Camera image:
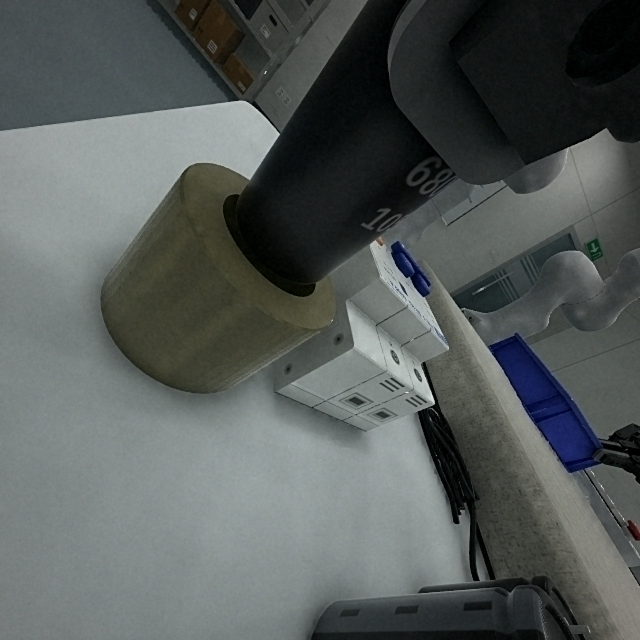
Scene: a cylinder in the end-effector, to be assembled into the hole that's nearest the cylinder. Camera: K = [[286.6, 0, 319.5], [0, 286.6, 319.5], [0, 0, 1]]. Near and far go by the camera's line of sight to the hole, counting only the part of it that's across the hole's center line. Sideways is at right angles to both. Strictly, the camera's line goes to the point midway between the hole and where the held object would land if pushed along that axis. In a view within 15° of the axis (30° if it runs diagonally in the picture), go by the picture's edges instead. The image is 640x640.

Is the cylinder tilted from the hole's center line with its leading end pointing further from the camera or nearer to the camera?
further
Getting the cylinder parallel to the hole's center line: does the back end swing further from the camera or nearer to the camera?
further
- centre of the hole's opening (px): (275, 245)
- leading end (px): (286, 236)
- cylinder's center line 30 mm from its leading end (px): (370, 149)
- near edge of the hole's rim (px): (252, 265)
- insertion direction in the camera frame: [-0.75, 0.49, 0.44]
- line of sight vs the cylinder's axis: 52°
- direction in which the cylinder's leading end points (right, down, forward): [-0.63, 0.38, 0.68]
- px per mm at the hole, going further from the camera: 1.5
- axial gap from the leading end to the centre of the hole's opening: 4.3 mm
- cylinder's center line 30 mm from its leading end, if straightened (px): (380, 152)
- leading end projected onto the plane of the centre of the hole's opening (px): (275, 246)
